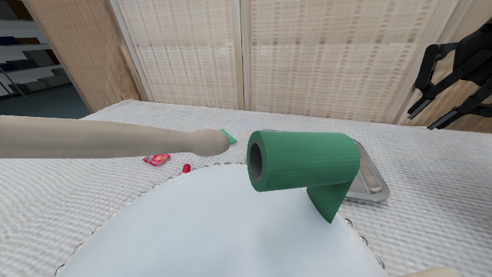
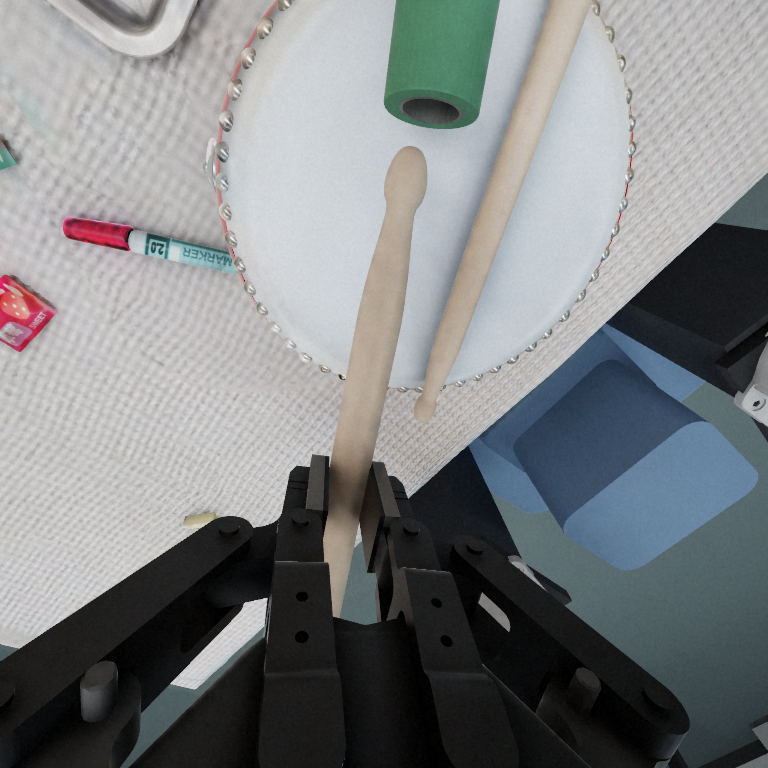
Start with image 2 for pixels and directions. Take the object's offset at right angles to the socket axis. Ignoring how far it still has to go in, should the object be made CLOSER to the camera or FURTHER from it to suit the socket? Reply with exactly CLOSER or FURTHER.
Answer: FURTHER

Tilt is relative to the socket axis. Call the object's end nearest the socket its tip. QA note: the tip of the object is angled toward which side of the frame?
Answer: Right

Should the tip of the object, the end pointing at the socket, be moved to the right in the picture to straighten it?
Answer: No

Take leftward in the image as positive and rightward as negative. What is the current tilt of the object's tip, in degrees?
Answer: -3°

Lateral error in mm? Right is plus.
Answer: -4 mm

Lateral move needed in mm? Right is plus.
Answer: 4 mm

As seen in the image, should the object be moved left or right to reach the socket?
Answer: Right
